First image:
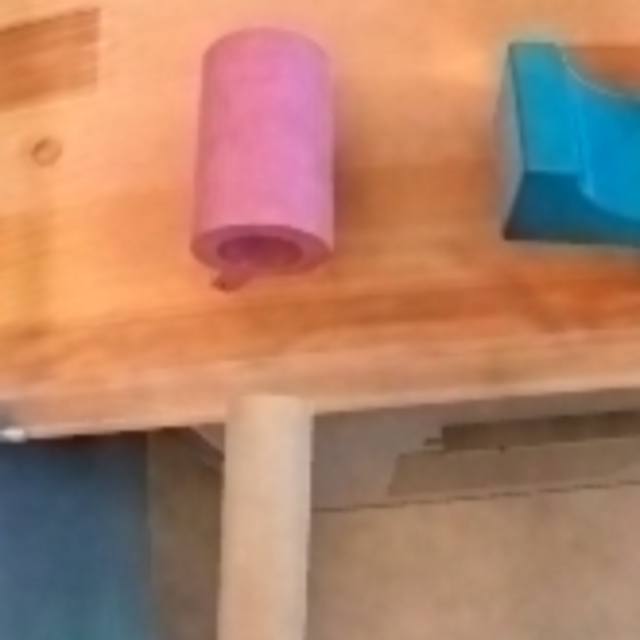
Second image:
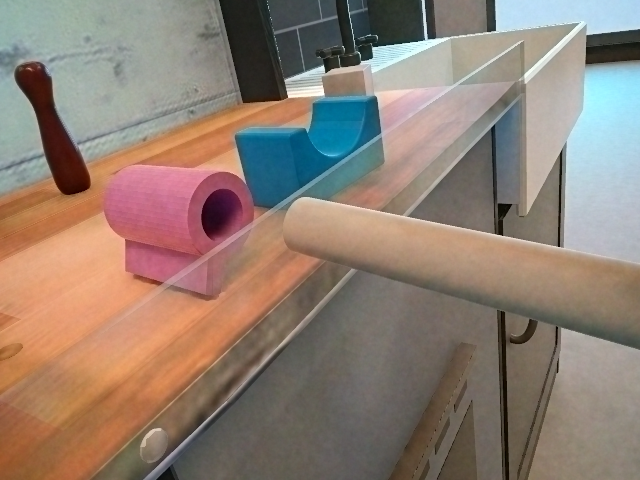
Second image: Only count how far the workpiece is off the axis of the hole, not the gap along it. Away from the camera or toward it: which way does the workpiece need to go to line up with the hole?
toward

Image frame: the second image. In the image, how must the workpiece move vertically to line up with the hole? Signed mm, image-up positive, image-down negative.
-0.7 mm

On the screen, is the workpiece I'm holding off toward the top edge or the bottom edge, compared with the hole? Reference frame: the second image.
top

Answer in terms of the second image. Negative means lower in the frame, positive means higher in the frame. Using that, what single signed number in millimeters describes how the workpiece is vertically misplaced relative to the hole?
+0.7 mm

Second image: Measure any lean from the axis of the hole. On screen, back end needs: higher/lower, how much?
Higher, 4°

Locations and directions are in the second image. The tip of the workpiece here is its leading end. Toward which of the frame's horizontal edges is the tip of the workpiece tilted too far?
Toward the top edge
